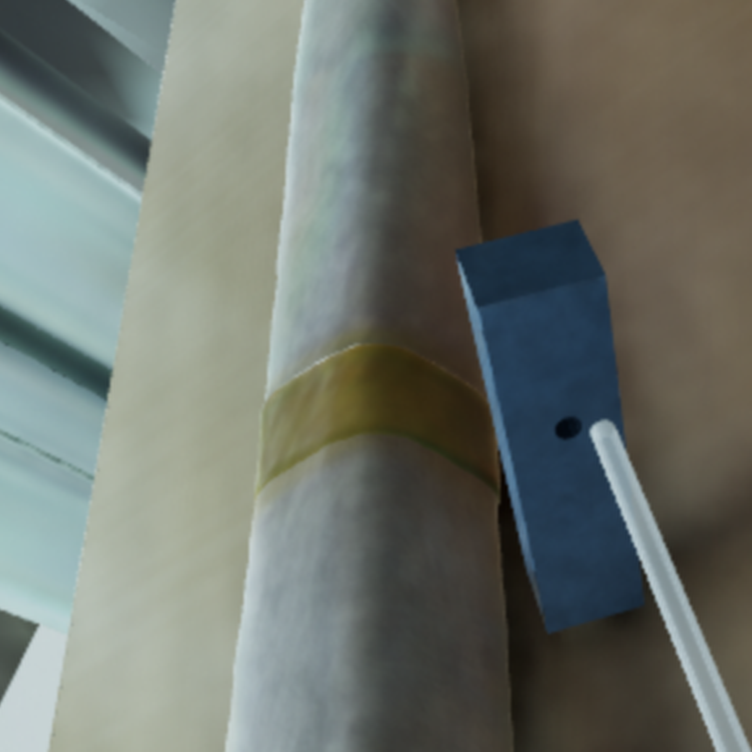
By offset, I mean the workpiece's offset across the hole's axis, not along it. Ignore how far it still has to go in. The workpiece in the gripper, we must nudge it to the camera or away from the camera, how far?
To the camera, 3.7 mm.

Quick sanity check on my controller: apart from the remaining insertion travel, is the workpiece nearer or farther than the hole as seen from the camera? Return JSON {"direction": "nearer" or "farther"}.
{"direction": "farther"}

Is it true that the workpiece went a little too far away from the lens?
Yes

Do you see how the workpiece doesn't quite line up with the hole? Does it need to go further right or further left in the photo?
It needs to go further left.
